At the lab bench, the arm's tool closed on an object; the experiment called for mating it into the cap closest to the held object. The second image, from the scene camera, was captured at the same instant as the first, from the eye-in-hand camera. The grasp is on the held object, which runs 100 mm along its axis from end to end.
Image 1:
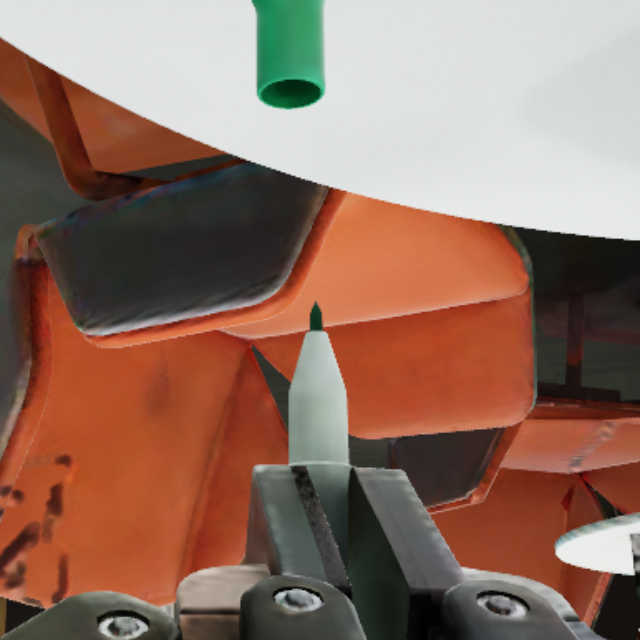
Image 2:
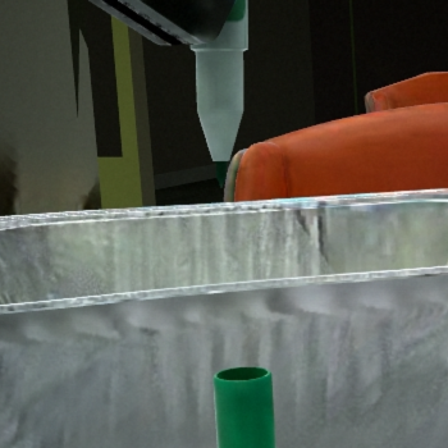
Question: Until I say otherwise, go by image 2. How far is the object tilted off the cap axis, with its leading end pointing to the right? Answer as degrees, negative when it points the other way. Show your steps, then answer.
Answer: Leading end at [221, 188]
20 mm back along its center line: [219, 77]
If it were straight, that would be at [214, 77]
The difference has a component of 5.4 px to the right
At about 5.61 px/mm, that's 5.4 / 5.61 = 1.0 mm
Its rear end leans asin(1.0 / 20) = 3° that way, so its leading end points to the left
Answer: -3
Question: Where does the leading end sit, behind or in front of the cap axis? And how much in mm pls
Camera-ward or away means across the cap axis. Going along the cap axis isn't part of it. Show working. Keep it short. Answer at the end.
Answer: Image 2: leading end at [221, 188], cap at [242, 373]
Image 1: leading end at [315, 299], cap at [290, 93]
Let g be the gap along the axis, d the offset away from image 2's camera, and s the offset to the right in image 2
s ≈ -1.6 mm
In image 2 it looks 33.6 mm out along the axis: 0.97 g + 0.25 d = 33.6
In image 1 it looks 3.3 mm across the axis (right is positive): 0.82 d - 0.57 s = 3.3
Solving: g = 33.9 mm, d = 2.9 mm
Answer: 2.9 mm behind
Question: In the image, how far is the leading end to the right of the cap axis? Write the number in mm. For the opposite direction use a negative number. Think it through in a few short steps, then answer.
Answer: Leading end at [221, 188], cap at [242, 373]
Gap along the axis ≈ 33.9 mm
Pushed straight in, it lands at [233, 370]
Its miss has a component of 8.8 px to the left
Scale that way ≈ 5.45 px/mm
Offset = 8.8 / 5.45 = 1.6 mm
Answer: -1.6
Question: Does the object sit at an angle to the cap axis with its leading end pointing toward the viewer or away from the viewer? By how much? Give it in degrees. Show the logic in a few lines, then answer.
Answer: If it were straight, the object would be seen about 83° from end-on
It's seen about 85° from end-on
Its rear end leans 85 - 83 = 2° away from the viewer, so its leading end points toward the viewer
Answer: 2° toward
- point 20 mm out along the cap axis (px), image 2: [235, 266]
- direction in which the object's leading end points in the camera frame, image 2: [0.01, 0.99, 0.13]
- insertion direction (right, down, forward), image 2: [0.05, 0.98, 0.17]
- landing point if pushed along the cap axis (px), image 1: [312, 94]
